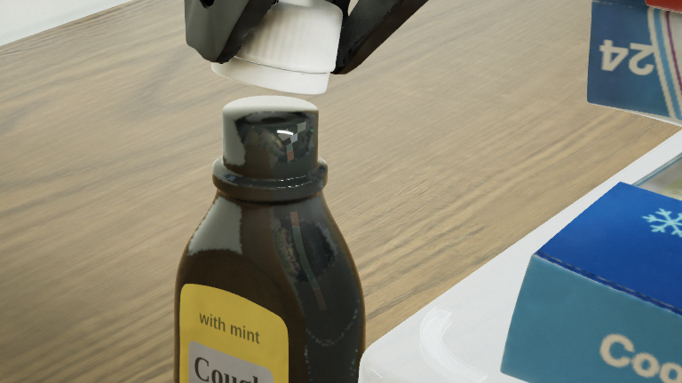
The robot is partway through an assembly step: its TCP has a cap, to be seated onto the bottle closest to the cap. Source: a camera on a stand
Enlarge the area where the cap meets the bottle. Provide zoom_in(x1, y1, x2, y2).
zoom_in(180, 0, 370, 190)
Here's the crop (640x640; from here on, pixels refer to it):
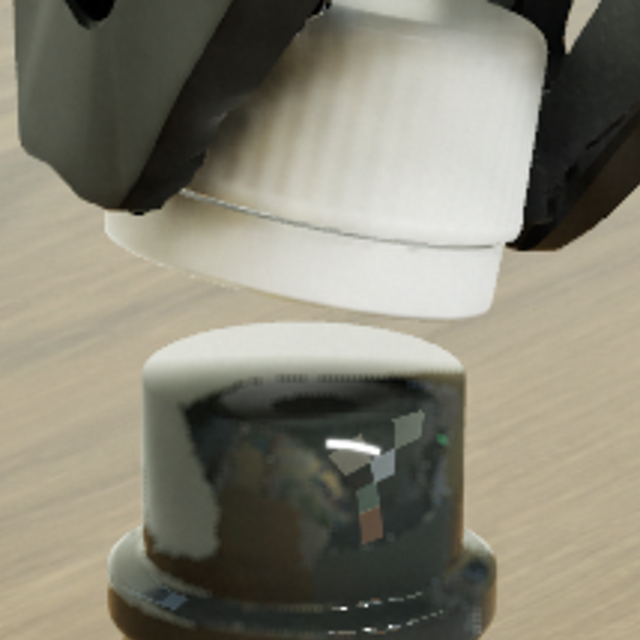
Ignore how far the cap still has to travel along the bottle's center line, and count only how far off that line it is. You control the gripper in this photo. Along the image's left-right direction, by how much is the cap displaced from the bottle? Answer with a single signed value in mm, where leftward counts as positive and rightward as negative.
+0.6 mm
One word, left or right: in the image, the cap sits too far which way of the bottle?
left
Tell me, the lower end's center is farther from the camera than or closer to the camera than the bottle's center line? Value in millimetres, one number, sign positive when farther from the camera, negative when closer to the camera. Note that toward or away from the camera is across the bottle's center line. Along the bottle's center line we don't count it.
-0.8
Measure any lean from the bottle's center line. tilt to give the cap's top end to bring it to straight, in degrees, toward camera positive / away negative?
+9°
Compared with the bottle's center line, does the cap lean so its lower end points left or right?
Left
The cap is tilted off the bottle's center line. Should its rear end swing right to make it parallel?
No
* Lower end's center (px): (296, 271)
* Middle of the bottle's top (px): (303, 374)
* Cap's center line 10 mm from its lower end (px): (324, 139)
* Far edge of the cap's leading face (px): (290, 237)
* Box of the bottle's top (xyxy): [142, 321, 465, 428]
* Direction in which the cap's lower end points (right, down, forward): [-0.21, 0.95, 0.21]
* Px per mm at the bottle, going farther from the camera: 4.5
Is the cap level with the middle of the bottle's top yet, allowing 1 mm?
No
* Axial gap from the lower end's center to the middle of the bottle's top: 8.2 mm
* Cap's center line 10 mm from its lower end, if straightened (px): (297, 140)
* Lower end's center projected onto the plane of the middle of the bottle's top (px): (295, 377)
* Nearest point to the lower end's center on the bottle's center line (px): (304, 268)
